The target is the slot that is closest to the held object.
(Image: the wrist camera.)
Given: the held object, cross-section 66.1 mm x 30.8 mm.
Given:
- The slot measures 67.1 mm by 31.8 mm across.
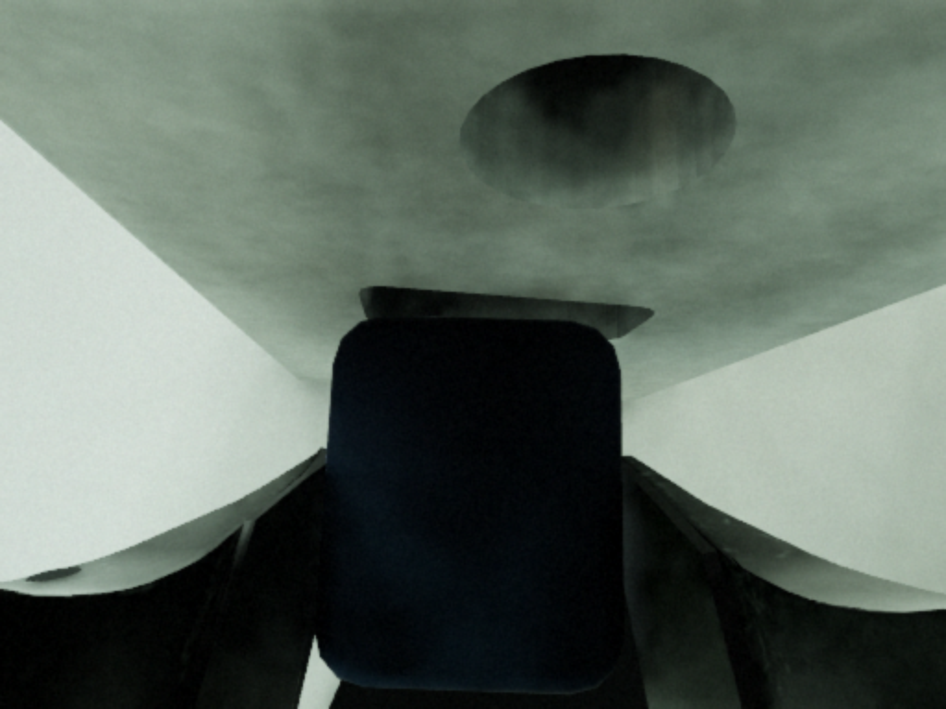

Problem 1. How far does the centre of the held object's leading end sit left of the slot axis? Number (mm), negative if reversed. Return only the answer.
6

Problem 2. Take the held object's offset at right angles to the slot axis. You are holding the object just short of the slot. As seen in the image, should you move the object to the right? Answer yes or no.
Yes

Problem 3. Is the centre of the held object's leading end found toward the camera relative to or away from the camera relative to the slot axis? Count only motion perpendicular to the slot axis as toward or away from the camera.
Away

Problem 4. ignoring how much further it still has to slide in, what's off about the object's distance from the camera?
it's too far

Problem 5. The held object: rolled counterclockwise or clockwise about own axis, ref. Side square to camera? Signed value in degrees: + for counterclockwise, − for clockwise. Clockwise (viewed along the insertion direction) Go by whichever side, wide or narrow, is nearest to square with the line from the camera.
0

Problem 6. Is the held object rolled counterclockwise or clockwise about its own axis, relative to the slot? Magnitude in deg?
Counterclockwise, 6 degrees

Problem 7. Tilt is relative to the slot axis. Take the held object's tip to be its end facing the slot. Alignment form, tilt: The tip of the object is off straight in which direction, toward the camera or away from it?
The tip is off straight by 3° toward the camera.

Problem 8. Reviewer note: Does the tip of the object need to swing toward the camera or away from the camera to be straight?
The tip needs to swing 3° away from the camera.

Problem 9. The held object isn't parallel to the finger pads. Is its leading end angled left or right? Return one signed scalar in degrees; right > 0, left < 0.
1

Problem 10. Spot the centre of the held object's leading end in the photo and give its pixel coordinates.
(478, 326)

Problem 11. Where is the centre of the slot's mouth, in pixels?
(502, 316)

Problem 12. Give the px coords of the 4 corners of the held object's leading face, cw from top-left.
(360, 310), (596, 317), (577, 339), (379, 333)

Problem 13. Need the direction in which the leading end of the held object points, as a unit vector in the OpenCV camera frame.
[0.03, -0.99, 0.17]

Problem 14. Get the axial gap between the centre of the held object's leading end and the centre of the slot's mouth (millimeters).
2 mm

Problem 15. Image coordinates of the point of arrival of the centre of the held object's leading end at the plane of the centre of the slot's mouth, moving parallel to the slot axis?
(478, 319)

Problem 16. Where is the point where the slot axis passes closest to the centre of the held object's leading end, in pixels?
(502, 322)
